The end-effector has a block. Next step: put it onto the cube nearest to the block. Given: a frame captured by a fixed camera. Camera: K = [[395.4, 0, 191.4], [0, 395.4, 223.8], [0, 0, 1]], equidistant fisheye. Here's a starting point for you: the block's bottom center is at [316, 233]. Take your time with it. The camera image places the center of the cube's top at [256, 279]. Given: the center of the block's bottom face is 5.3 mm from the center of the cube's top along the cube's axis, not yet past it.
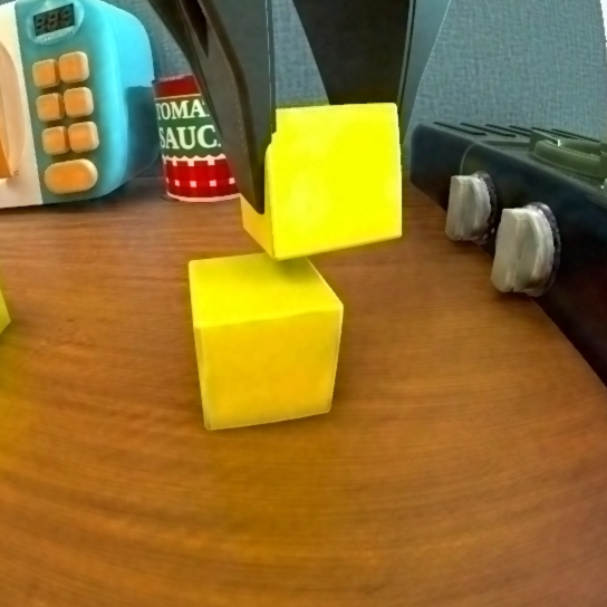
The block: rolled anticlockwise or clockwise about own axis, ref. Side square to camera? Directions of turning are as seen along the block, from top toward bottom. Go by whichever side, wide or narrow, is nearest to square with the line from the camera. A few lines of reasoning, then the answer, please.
Across its bottom, its midline runs from [255, 243] to [371, 224]
Square to the camera, that would run from [254, 236] to [379, 230]
So it's rolled about 23° anticlockwise
So: Anticlockwise

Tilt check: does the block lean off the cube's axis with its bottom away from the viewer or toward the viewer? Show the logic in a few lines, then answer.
Bottom at [316, 233]
20 mm back along its center line: [311, 149]
If it were straight, that would be at [316, 149]
The difference has a component of 1.2 px away from the viewer
At about 0.74 px/mm, that's 1.2 / 0.74 = 1.6 mm
Its top leans asin(1.6 / 20) = 5° that way, so its bottom points toward the viewer
So: Toward

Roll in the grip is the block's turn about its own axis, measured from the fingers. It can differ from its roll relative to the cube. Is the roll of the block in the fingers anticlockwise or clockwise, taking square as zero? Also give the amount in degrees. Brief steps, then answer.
Across its bottom, its midline runs from [255, 243] to [371, 224]
Square in the fingers, that would run from [258, 246] to [366, 222]
So it's rolled about 8° clockwise
So: 8° clockwise

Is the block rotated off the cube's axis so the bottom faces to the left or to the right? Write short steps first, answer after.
Bottom at [316, 233]
20 mm back along its center line: [311, 149]
If it were straight, that would be at [316, 149]
The difference has a component of 4.8 px to the left
At about 4.35 px/mm, that's 4.8 / 4.35 = 1.1 mm
Its top leans asin(1.1 / 20) = 3° that way, so its bottom points to the right
So: Right

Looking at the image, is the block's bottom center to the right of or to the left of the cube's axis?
Right

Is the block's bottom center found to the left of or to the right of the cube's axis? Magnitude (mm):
13.6 mm right

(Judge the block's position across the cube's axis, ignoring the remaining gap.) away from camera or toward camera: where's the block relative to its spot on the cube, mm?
away from camera, 13.7 mm

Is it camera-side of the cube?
No.

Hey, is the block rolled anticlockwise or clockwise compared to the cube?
Anticlockwise

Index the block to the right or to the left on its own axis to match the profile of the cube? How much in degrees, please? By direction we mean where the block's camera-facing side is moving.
4° left

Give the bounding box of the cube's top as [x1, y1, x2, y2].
[186, 246, 346, 326]

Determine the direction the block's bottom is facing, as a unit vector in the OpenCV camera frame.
[0.13, 0.97, 0.23]

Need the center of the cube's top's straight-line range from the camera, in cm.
8.5 cm

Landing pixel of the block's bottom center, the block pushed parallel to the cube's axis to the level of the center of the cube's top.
[316, 253]

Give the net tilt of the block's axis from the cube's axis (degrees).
6
